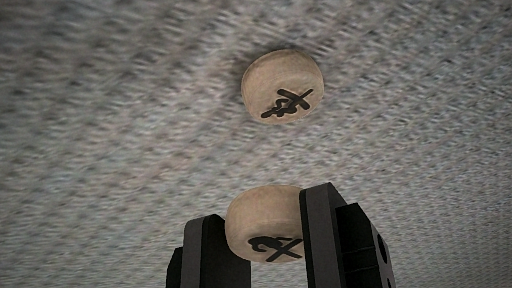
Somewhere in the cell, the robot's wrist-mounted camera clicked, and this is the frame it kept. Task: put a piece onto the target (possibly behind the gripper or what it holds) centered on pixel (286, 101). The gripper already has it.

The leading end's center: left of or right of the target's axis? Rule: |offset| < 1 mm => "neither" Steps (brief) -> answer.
Leading end at x=274, y=206, target at x=286, y=101
Gap along the axis ≈ 35.3 mm
Pushed straight on, it lands at x=244, y=101
Its miss has a component of 40.2 px left
Scale that way ≈ 3.38 px/mm
Offset = 40.2 / 3.38 = 11.9 mm
=> left
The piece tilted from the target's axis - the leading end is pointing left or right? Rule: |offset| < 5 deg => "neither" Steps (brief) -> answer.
Leading end at x=274, y=206
10 mm back along its center line: x=276, y=243
If it were straight, that would be at x=284, y=242
The difference has a component of 7.9 px left
At about 4.12 px/mm, that's 7.9 / 4.12 = 1.9 mm
Its rear end leans asin(1.9 / 10) = 11° that way, so its leading end points right
=> right
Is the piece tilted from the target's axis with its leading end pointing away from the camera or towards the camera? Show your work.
If it were straight, the piece would be seen about 63° from end-on
It's seen about 61° from end-on
Its rear end leans 63 - 61 = 2° towards the camera, so its leading end points away from the camera
=> away
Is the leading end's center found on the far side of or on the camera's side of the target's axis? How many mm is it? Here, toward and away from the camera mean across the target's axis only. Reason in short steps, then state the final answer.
Leading end at x=274, y=206, target at x=286, y=101
Gap along the axis ≈ 35.3 mm
Pushed straight on, it lands at x=244, y=101
Its miss has a component of 12.6 px towards the camera
Scale that way ≈ 2.09 px/mm
Offset = 12.6 / 2.09 = 6.0 mm
=> camera's side, 6.0 mm
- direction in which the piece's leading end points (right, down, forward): [-0.03, -0.81, 0.58]
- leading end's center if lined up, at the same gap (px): x=321, y=202
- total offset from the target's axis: 13.3 mm
